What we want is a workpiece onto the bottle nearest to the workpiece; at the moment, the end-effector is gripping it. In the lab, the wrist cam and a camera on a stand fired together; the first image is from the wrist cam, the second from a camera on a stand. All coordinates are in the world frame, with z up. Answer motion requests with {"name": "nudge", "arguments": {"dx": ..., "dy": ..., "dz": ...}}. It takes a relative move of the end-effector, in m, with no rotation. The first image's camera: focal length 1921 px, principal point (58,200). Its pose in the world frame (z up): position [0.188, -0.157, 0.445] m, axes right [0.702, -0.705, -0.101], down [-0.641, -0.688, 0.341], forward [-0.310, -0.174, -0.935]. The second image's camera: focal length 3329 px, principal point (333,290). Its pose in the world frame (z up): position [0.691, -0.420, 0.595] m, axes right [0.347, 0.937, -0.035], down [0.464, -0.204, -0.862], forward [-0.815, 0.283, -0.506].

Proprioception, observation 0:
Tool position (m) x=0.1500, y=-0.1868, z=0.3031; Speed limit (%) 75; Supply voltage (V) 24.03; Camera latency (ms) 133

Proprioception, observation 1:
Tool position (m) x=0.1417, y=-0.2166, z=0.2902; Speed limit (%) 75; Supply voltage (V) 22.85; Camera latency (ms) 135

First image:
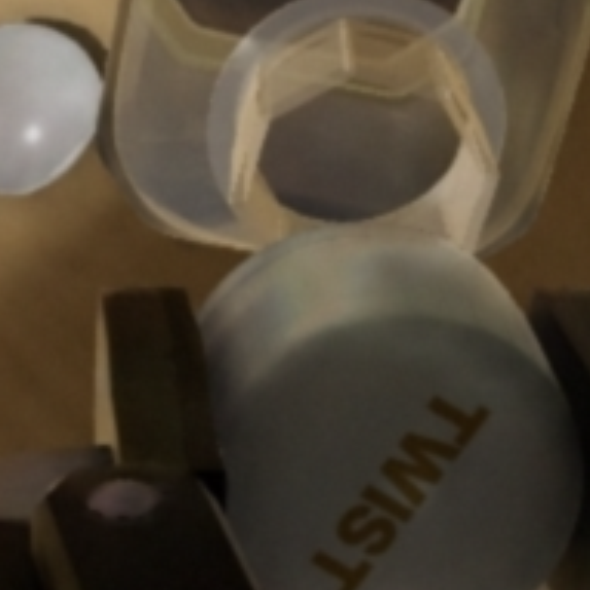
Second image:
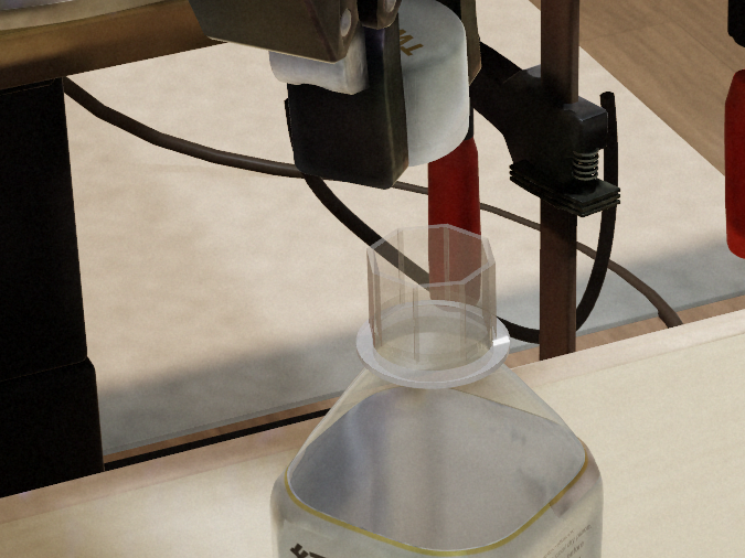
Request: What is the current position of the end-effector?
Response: x=0.1417, y=-0.2166, z=0.2902
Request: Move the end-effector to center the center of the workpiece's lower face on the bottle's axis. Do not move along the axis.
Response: {"name": "nudge", "arguments": {"dx": 0.0075, "dy": 0.0050, "dz": 0.0000}}
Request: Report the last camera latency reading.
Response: 135 ms
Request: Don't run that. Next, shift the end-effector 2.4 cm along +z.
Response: {"name": "nudge", "arguments": {"dx": 0.0000, "dy": 0.0000, "dz": 0.0240}}
